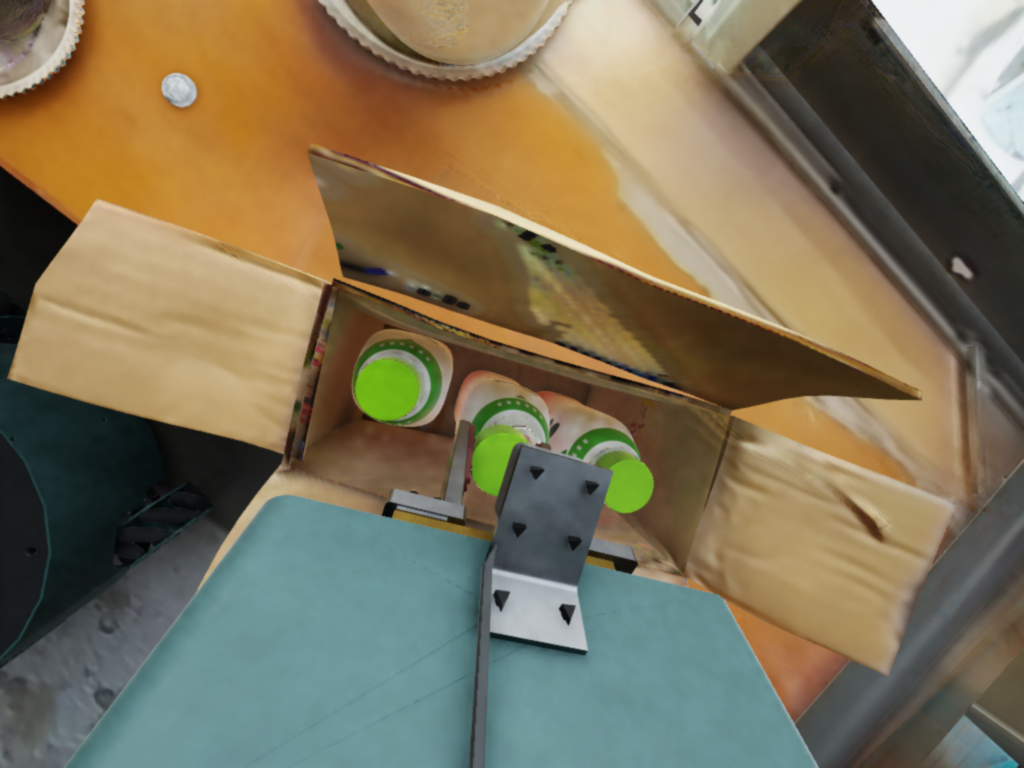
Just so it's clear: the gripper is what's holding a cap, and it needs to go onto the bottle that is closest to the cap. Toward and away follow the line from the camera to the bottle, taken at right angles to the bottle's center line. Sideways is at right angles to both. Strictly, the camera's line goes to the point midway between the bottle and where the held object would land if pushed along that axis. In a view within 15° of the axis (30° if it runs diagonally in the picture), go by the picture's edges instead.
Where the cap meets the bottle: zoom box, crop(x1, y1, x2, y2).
crop(420, 380, 590, 550)
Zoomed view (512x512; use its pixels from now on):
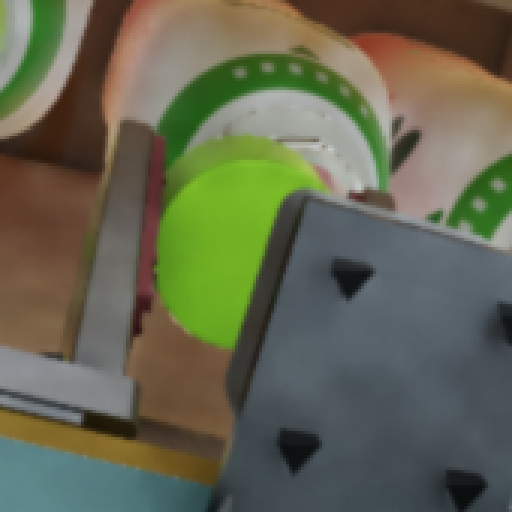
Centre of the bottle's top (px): [295, 220]
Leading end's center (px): [239, 227]
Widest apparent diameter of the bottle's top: 143 px
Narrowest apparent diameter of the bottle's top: 136 px
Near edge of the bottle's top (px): [263, 157]
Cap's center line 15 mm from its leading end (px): [249, 254]
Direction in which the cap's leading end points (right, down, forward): [-0.14, -0.10, 0.99]
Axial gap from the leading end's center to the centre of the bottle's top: 9.9 mm
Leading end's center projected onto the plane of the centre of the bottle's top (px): [232, 212]
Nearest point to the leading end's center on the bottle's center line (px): [304, 235]
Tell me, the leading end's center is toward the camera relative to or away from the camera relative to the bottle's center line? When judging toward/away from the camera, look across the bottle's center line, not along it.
Toward
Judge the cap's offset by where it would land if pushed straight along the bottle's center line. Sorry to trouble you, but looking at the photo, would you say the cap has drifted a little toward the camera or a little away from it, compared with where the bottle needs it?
toward
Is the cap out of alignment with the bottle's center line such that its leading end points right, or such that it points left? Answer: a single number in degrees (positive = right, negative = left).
0.2
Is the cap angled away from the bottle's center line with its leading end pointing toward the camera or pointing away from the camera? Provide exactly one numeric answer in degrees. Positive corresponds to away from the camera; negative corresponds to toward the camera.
0.2
